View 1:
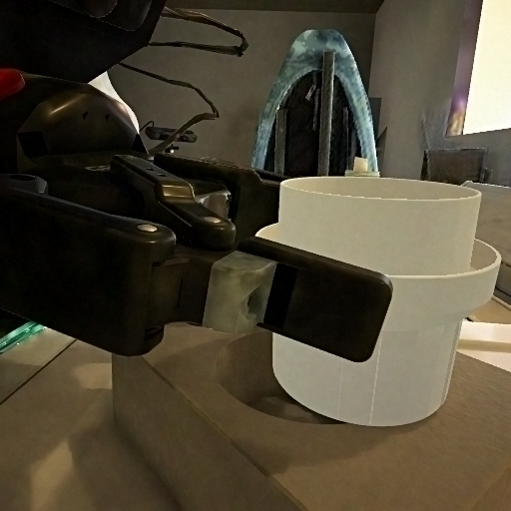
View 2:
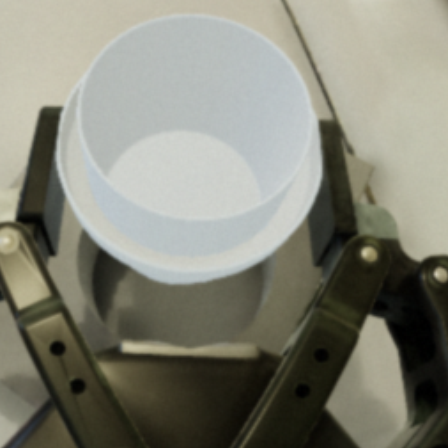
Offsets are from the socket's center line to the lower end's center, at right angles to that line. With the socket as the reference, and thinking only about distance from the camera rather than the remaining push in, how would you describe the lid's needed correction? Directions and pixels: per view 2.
Closer to the camera
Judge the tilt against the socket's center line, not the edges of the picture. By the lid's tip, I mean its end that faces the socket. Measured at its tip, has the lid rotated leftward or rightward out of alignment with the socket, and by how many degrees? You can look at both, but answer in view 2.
Leftward, 4°
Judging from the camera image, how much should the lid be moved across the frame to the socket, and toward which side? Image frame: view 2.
2.7 mm toward the left
